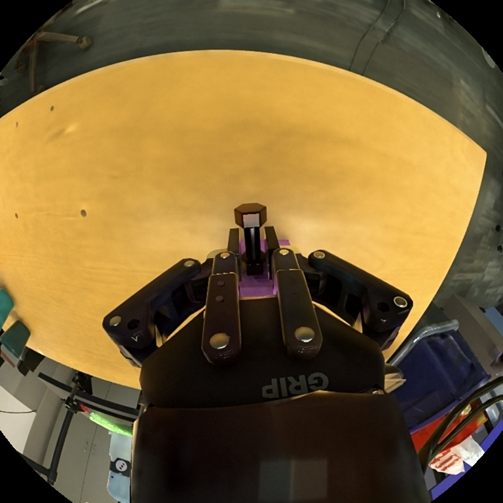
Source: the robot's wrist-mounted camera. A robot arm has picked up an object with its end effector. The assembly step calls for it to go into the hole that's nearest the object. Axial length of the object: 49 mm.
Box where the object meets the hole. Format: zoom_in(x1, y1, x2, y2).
zoom_in(190, 170, 310, 290)
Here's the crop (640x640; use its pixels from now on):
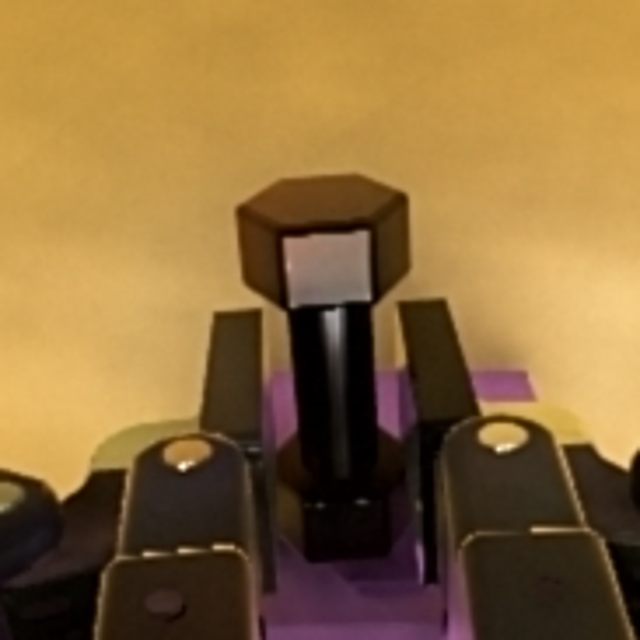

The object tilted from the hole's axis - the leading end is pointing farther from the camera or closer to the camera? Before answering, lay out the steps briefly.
Leading end at [344, 526]
30 mm back along its center line: [331, 337]
If it were straight, that would be at [349, 334]
The difference has a component of 3.3 px closer to the camera
At about 3.27 px/mm, that's 3.3 / 3.27 = 1.0 mm
Its tail end leans asin(1.0 / 30) = 2° that way, so its leading end points farther from the camera
=> Farther

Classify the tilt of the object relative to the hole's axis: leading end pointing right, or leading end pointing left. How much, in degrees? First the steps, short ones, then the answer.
Leading end at [344, 526]
30 mm back along its center line: [331, 337]
If it were straight, that would be at [349, 334]
The difference has a component of 17.2 px left
At about 7.76 px/mm, that's 17.2 / 7.76 = 2.2 mm
Its tail end leans asin(2.2 / 30) = 4° that way, so its leading end points right
=> 4 degrees right

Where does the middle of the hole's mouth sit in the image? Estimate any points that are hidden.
[405, 542]

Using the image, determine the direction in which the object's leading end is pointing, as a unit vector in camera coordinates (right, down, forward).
[0.06, 0.85, 0.52]

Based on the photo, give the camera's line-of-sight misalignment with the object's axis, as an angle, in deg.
54

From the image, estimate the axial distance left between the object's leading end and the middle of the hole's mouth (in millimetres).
1.4

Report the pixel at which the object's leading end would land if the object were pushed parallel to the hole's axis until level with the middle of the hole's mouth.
[344, 534]

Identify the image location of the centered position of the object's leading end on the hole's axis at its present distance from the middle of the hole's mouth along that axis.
[406, 534]
